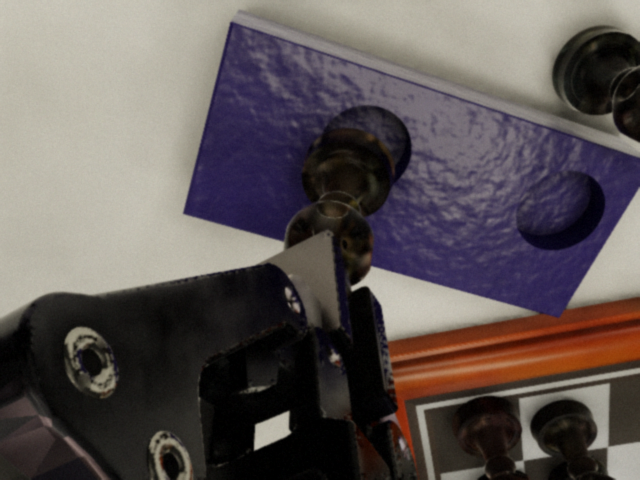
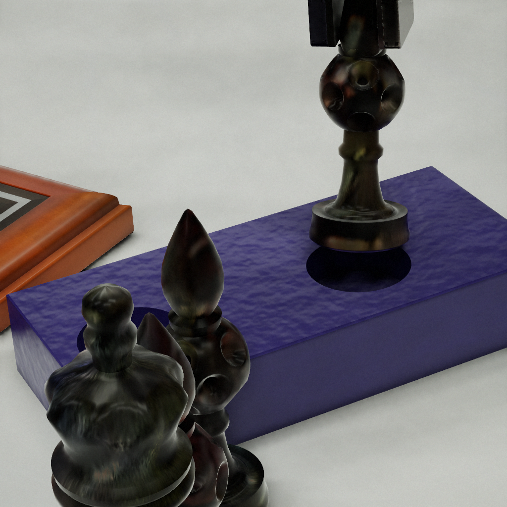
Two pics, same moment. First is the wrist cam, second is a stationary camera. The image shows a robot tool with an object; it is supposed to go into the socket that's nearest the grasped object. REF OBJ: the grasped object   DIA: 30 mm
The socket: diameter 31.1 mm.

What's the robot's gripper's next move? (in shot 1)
Tilt the object's tail end 13° right and 4° closer to the camera, pivoting on its leading end. Move the object 6 mm right and 3 mm closer to the camera. Then slide it straight in.
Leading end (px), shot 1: [349, 168]
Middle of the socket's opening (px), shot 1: [364, 151]
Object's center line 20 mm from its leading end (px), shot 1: [340, 199]
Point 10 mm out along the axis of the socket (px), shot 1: [367, 162]
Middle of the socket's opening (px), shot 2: [358, 264]
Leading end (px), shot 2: [359, 239]
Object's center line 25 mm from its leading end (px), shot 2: [361, 158]
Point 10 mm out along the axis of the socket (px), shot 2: [358, 235]
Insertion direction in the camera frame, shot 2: [0.05, 0.86, 0.51]
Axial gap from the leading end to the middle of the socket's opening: 4 mm
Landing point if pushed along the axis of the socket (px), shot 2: [359, 252]
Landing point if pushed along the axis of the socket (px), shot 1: [348, 163]
